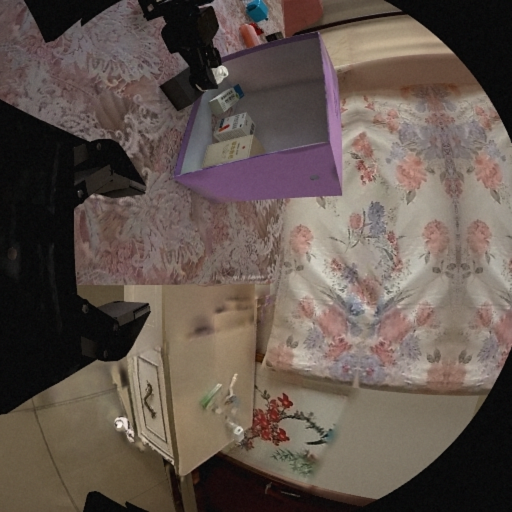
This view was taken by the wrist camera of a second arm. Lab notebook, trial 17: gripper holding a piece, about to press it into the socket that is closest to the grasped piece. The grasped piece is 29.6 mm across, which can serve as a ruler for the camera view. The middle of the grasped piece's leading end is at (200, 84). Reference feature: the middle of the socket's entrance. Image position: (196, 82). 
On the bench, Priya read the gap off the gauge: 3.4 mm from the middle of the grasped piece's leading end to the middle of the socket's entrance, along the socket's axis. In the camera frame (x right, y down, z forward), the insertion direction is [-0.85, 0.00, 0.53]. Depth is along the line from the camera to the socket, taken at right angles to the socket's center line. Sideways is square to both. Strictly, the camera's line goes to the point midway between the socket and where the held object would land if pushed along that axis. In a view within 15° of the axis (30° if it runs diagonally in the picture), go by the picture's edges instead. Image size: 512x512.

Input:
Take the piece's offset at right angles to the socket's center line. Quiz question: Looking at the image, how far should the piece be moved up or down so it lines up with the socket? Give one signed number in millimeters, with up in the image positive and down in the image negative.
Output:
+8.7 mm

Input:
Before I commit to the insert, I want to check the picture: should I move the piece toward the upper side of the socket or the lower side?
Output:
Move it toward the upper side in the picture.

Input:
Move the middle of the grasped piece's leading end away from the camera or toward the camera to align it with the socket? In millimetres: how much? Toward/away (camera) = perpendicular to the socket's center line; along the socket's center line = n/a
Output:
Hard to tell from this view: probably between 15.0 mm toward and 2.0 mm toward. A closer look or another angle would help.

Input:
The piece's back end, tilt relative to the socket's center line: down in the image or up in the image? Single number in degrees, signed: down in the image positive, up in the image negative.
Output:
-5
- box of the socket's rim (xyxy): [189, 73, 202, 90]
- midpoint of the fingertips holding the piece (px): (212, 82)
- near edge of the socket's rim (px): (190, 84)
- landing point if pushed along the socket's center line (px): (199, 85)
